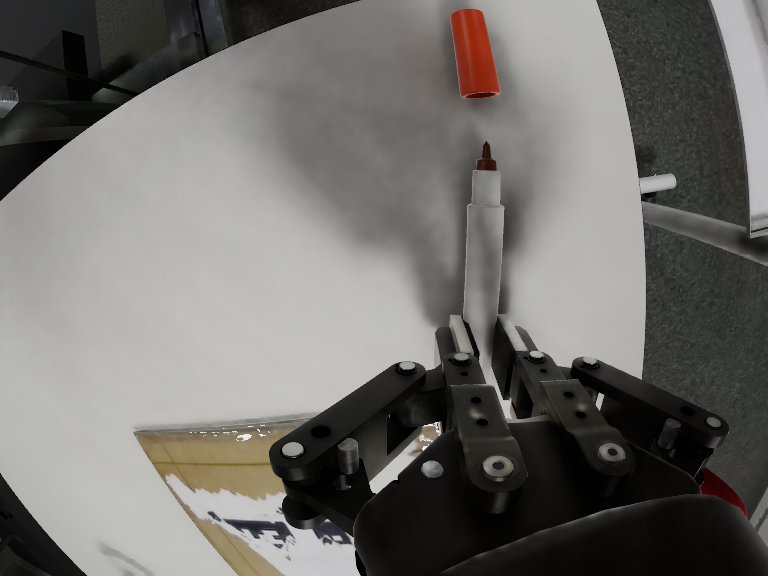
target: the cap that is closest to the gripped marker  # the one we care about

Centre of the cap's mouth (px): (480, 95)
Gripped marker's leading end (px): (486, 140)
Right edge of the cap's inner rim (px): (495, 94)
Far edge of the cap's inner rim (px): (481, 97)
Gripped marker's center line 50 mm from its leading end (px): (483, 262)
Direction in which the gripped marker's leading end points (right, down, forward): [-0.02, -0.95, -0.30]
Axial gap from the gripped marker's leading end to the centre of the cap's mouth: 1.89 cm
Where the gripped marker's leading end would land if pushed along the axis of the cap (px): (480, 94)
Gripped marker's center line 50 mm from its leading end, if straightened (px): (497, 261)
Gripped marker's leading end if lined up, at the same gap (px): (487, 140)
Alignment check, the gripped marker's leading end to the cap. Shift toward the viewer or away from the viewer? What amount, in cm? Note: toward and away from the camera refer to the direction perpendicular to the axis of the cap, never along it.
Unclear from this view: probably between 0.60 cm toward and 0.50 cm away. I'd look again from closer, or from another side.
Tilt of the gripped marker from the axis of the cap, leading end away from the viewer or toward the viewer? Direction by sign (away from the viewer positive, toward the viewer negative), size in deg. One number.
+2
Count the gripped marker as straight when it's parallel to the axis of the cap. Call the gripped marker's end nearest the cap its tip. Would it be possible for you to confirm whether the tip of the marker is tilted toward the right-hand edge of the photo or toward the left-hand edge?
It is tilted toward the right-hand edge.
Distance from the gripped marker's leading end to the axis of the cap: 0.18 cm
